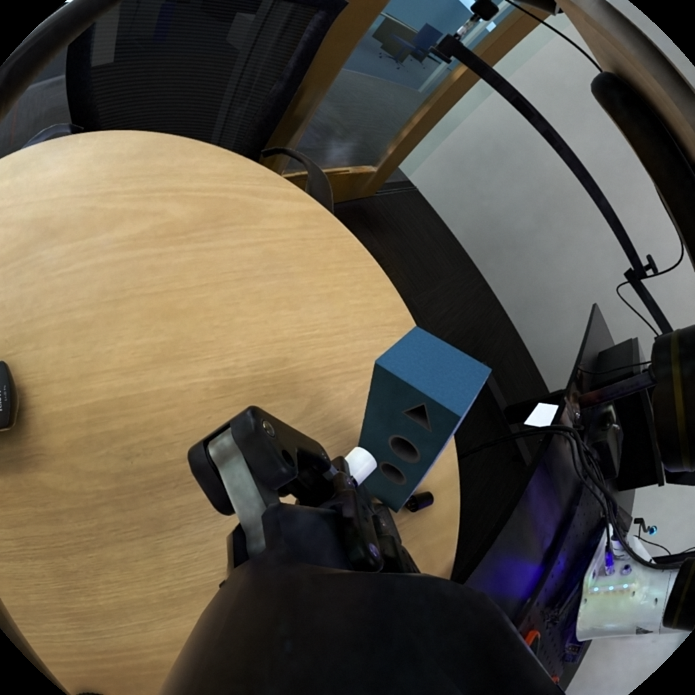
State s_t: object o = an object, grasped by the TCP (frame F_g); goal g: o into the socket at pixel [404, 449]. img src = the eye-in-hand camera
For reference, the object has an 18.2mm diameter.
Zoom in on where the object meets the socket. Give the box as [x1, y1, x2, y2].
[300, 390, 430, 520]
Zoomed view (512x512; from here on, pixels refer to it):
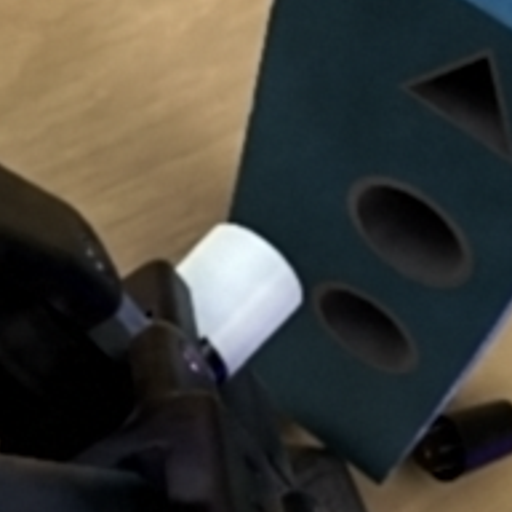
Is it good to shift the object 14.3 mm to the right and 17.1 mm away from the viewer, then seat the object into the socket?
No. That move goes the wrong way. Shift the object 14.3 mm to the right and 17.1 mm toward the viewer. Then push it straight in.
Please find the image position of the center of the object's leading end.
(258, 265)
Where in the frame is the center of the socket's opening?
(408, 233)
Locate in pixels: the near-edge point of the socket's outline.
(433, 208)
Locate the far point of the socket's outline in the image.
(386, 256)
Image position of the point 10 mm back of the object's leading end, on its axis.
(217, 307)
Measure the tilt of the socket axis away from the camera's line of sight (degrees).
59
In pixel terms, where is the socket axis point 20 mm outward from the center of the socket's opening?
(330, 324)
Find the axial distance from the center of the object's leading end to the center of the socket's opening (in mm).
12.6
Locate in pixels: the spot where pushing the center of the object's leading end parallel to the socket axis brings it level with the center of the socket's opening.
(306, 214)
